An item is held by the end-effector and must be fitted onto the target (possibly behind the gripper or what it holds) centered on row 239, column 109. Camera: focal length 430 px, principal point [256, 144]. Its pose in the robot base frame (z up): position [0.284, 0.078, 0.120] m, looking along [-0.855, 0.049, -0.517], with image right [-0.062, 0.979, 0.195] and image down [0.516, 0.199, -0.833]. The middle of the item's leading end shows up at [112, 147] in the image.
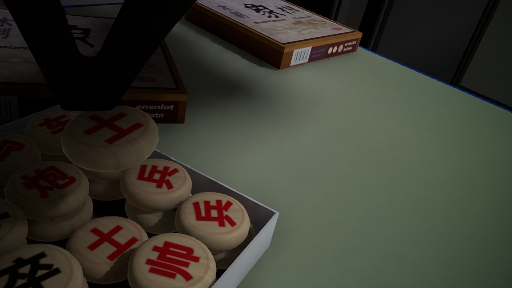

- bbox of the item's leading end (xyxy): [67, 124, 156, 174]
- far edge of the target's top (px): [110, 213]
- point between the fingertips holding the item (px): [87, 108]
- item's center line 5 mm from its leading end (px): [110, 133]
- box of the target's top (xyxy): [68, 213, 147, 268]
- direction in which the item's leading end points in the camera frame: [-0.08, 0.81, 0.58]
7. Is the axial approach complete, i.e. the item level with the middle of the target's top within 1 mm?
no
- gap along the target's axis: 35.1 mm
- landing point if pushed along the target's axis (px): [110, 233]
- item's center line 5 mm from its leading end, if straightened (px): [113, 133]
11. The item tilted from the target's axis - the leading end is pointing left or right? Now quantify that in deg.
right, 7°
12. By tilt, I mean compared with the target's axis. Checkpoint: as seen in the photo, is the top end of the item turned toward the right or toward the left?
left
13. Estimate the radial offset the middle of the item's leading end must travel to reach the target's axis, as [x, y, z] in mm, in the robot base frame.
[2.5, 0.5, 0.0]
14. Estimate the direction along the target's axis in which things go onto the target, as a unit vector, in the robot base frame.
[0.00, 0.00, -1.00]
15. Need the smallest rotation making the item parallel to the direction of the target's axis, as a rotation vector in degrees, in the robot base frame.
[-7, -4, 0]
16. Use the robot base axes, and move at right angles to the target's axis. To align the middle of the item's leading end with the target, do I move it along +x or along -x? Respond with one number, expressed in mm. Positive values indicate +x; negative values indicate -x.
2.5
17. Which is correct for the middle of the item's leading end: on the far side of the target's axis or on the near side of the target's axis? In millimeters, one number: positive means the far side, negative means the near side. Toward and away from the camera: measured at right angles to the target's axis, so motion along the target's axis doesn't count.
2.6
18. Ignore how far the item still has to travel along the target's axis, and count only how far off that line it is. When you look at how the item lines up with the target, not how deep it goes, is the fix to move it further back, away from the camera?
No
